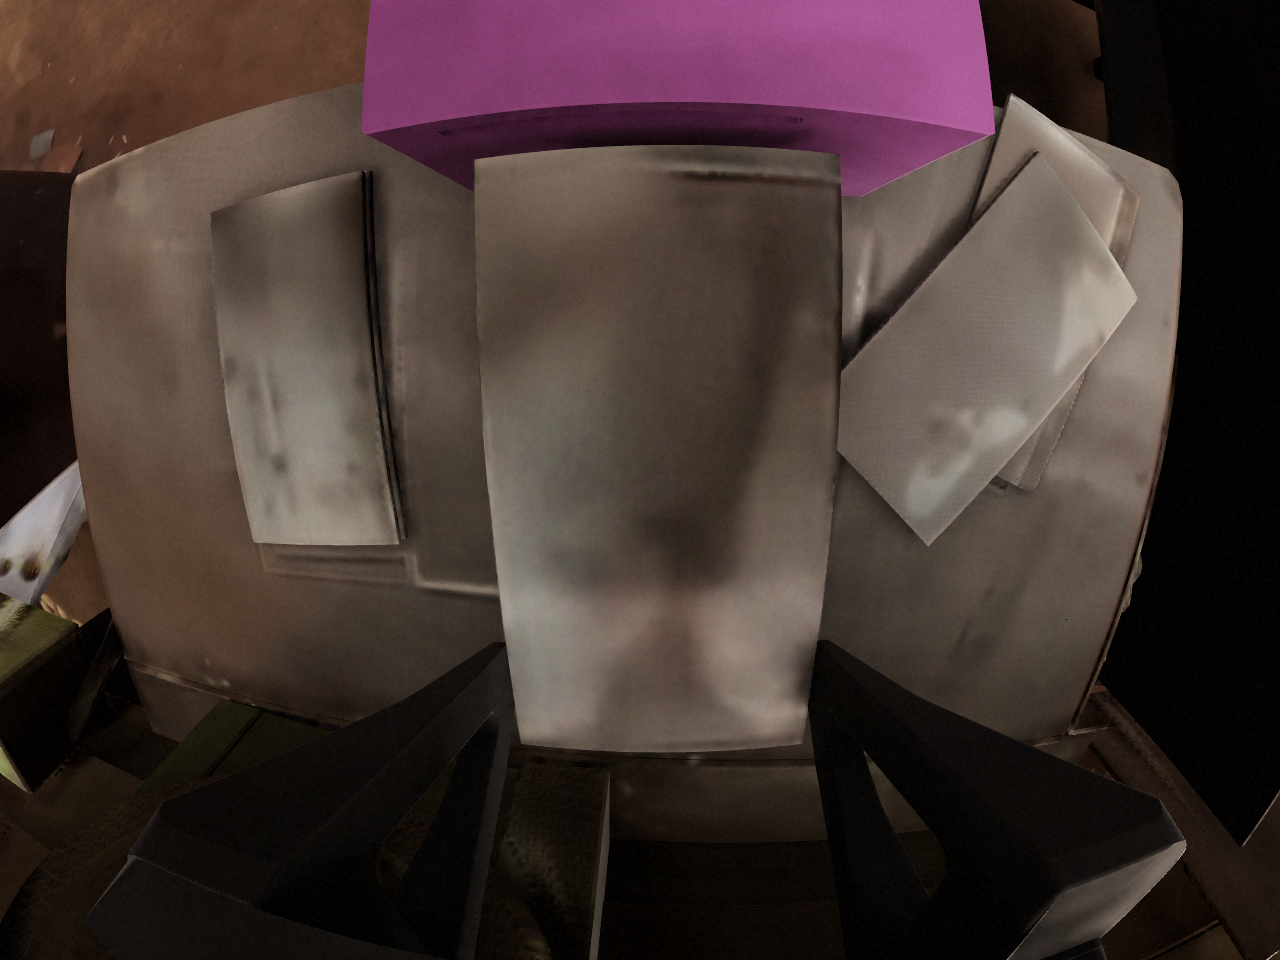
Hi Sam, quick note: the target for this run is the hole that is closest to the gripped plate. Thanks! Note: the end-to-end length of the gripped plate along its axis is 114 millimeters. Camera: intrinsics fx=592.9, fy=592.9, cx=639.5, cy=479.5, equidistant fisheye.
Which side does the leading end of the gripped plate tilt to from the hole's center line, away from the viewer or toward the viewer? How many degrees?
Away, 1 deg
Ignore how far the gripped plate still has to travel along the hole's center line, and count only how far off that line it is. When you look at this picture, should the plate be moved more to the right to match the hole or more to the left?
left
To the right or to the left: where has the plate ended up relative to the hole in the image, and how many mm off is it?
To the right, 6.1 mm
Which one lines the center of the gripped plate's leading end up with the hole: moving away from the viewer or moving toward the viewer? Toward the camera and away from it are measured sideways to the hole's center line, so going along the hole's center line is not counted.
Away
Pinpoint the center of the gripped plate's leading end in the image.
[656, 148]
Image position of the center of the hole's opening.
[618, 116]
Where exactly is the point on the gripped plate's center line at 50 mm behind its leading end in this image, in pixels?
[660, 448]
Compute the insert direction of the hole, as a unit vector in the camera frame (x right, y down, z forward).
[-0.02, -0.96, -0.29]
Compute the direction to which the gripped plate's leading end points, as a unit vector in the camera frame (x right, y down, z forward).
[-0.02, -0.96, -0.27]
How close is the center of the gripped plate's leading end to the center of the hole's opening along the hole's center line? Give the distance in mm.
6.3 mm
